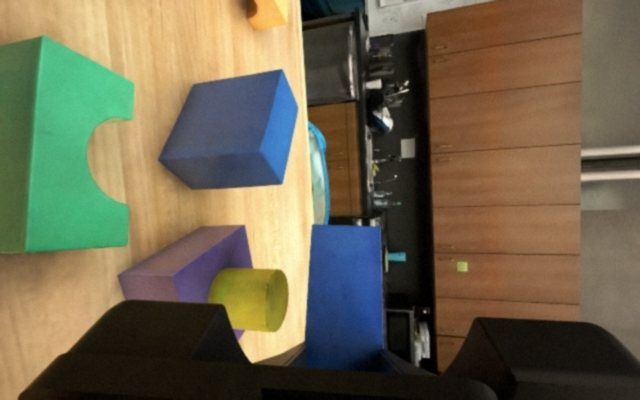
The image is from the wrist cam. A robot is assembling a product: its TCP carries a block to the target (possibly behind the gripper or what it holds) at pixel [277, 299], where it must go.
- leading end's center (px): (313, 301)
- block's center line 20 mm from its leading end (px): (346, 303)
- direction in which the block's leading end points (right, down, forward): [-1.00, -0.02, 0.08]
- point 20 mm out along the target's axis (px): (307, 301)
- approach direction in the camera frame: [-0.96, 0.04, 0.28]
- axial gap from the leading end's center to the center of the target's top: 2.53 cm
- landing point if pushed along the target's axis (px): (274, 299)
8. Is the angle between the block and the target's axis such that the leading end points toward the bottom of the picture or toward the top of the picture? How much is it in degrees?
0°
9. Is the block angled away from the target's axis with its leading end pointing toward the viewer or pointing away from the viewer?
toward
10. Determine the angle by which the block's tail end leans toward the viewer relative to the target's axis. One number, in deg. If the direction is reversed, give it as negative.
-12
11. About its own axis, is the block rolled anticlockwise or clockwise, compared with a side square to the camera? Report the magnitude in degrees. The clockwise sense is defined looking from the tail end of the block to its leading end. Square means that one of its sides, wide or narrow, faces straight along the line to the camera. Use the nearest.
2° clockwise
